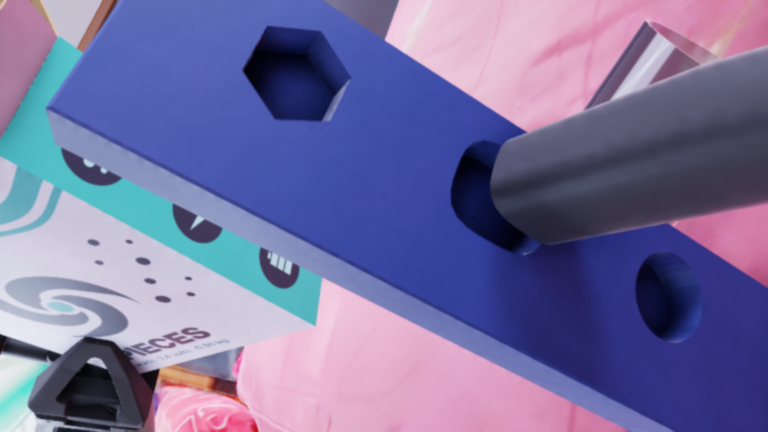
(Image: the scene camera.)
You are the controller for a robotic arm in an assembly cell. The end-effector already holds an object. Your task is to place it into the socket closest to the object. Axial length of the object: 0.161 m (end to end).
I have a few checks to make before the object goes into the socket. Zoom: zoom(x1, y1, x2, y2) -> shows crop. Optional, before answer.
zoom(340, 0, 750, 410)
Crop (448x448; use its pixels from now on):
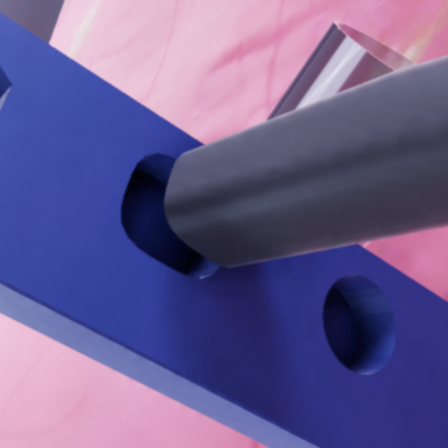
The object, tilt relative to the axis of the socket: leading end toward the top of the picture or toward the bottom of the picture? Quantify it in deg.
up, 3°
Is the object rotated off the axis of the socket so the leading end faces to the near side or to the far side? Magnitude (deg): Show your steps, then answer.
Leading end at [207, 210]
30 mm back along its center line: [334, 173]
If it were straight, that would be at [315, 170]
The difference has a component of 17.9 px to the far side
At about 4.1 px/mm, that's 17.9 / 4.1 = 4.4 mm
Its rear end leans asin(4.4 / 30) = 8° that way, so its leading end points to the near side
Answer: near side, 8°
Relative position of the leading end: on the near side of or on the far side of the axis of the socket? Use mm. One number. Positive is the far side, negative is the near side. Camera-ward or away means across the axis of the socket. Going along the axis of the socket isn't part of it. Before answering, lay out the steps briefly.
Leading end at [207, 210], socket at [179, 215]
Gap along the axis ≈ 3.6 mm
Pushed straight in, it lands at [196, 214]
Its miss has a component of 16.6 px to the far side
Scale that way ≈ 3.74 px/mm
Offset = 16.6 / 3.74 = 4.4 mm
Answer: +4.4
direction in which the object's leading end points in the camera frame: [-0.54, 0.19, 0.82]
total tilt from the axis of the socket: 9°
